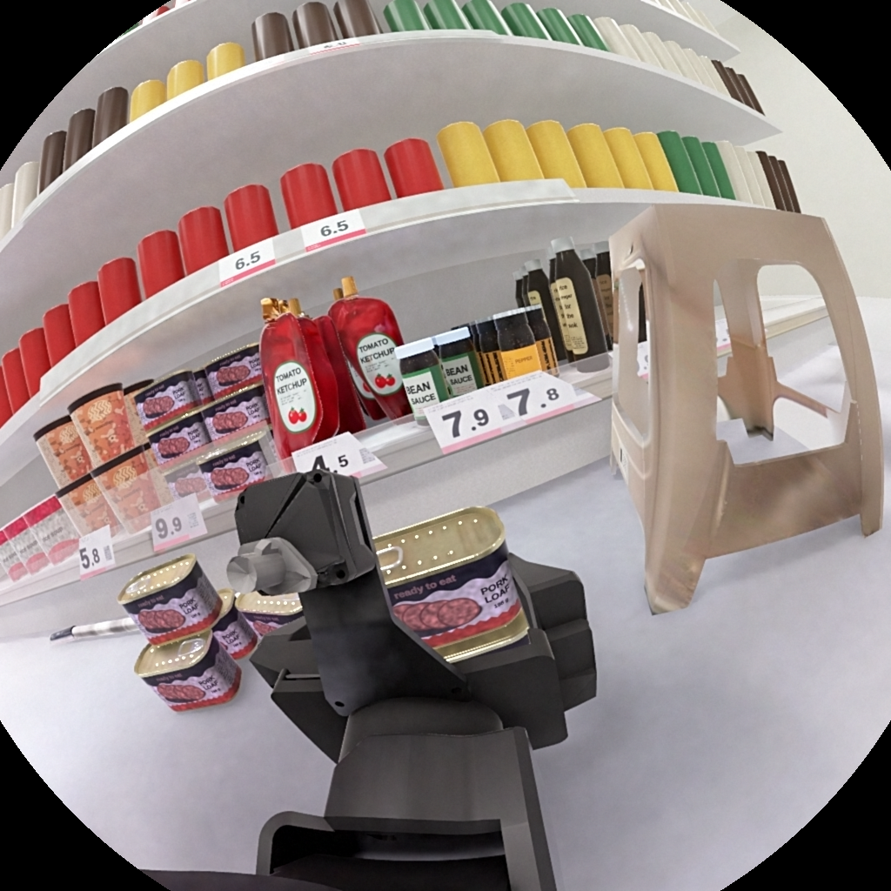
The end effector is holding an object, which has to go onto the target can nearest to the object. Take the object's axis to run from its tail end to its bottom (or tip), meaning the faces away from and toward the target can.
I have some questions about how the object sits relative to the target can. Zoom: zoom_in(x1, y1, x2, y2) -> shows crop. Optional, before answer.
zoom_in(340, 510, 650, 820)
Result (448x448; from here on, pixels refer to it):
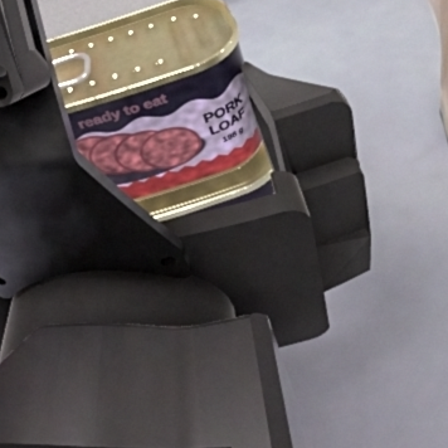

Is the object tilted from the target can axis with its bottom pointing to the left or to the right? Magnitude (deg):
1 degree right

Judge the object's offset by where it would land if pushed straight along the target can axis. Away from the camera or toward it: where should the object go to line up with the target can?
Toward it

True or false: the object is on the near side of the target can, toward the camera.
False

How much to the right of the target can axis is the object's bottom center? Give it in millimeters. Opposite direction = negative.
-2.6

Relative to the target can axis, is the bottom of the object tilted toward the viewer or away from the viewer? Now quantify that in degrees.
2 degrees toward

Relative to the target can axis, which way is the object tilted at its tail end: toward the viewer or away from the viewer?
away

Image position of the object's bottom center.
(155,155)

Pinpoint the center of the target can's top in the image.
(166,165)

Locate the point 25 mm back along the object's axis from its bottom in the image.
(138,115)

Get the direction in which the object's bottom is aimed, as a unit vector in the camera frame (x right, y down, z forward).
[0.30, 0.92, 0.26]

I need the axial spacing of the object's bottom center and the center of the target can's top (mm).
1.9

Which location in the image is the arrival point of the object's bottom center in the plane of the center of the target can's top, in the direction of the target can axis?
(157,158)

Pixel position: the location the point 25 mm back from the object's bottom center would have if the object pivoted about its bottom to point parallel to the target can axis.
(139,116)

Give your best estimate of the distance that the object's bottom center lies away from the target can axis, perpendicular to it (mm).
6.7
